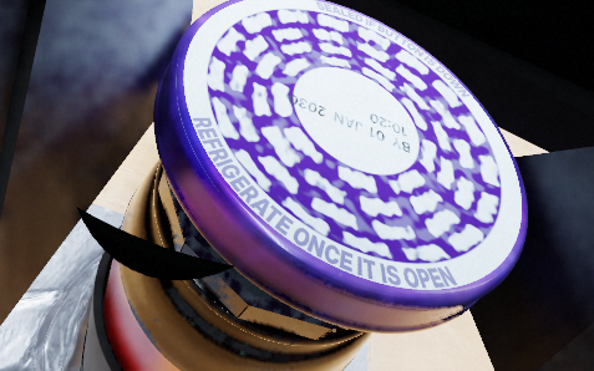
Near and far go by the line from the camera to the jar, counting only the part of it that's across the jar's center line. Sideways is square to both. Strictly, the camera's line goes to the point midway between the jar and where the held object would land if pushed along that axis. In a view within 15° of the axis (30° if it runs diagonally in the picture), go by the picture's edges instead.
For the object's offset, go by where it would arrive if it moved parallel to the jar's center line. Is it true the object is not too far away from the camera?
Yes

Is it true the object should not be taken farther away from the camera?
No

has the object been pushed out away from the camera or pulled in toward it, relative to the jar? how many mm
pulled in toward the camera, 3.5 mm

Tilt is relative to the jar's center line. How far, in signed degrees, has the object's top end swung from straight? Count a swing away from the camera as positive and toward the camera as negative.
+4°

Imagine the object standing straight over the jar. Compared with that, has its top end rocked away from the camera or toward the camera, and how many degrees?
Away from the camera, 4 degrees.
